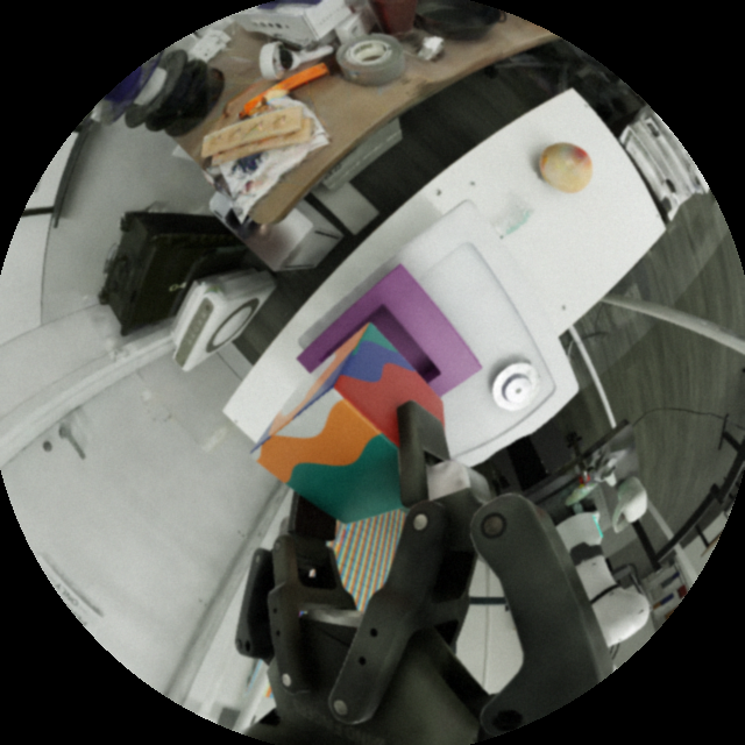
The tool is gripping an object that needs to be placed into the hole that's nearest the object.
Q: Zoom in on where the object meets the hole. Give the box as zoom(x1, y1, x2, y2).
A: zoom(240, 220, 560, 540)
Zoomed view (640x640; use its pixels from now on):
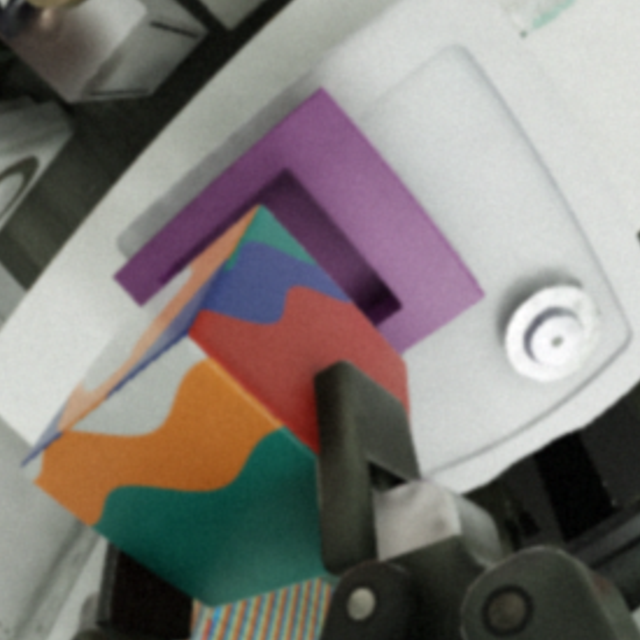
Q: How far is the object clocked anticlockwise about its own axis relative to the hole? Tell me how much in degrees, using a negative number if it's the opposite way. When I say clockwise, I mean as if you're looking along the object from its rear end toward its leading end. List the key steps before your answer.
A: Across its leading end, its midline runs from [181, 270] to [326, 412]
Matched to the hole, that would run from [182, 269] to [325, 413]
So it's rolled about 1° anticlockwise
=> 1
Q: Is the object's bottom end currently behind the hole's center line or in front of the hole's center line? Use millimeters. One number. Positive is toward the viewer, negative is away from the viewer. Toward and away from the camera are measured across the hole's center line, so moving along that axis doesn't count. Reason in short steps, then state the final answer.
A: Leading end at [257, 345], hole at [277, 292]
Gap along the axis ≈ 46.3 mm
Pushed straight in, it lands at [279, 281]
Its miss has a component of 11.2 px toward the viewer
Scale that way ≈ 2.66 px/mm
Offset = 11.2 / 2.66 = 4.2 mm
=> 4.2
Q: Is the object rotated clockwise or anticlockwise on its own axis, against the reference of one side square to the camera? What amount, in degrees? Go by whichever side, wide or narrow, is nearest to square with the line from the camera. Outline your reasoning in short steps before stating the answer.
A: Across its leading end, its midline runs from [181, 270] to [326, 412]
Square to the camera, that would run from [157, 311] to [358, 379]
So it's rolled about 31° clockwise
=> clockwise, 31°
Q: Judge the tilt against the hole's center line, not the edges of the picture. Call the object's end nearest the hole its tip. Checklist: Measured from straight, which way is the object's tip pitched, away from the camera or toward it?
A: The tip is pitched 5° toward the camera.
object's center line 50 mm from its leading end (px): [209, 488]
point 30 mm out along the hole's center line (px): [264, 331]
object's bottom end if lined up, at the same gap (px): [255, 359]
